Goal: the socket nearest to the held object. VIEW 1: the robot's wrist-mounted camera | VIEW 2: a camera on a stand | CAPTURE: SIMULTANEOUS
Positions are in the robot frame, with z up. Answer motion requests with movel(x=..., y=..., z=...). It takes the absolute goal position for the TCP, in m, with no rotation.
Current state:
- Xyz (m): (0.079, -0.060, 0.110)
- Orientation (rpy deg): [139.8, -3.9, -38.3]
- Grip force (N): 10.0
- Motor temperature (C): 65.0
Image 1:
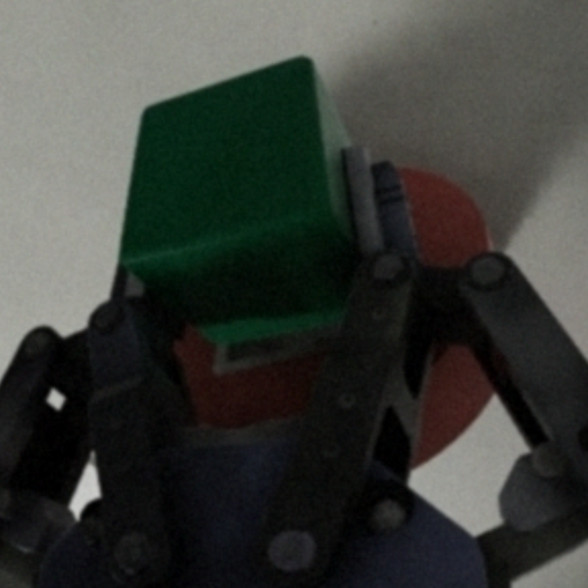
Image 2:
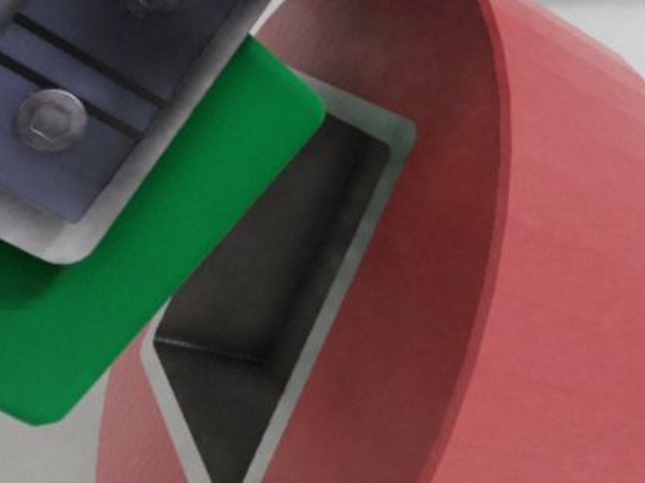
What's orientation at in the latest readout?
[139.8, -3.9, -38.3]
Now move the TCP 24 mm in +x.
movel(x=0.103, y=-0.060, z=0.110)
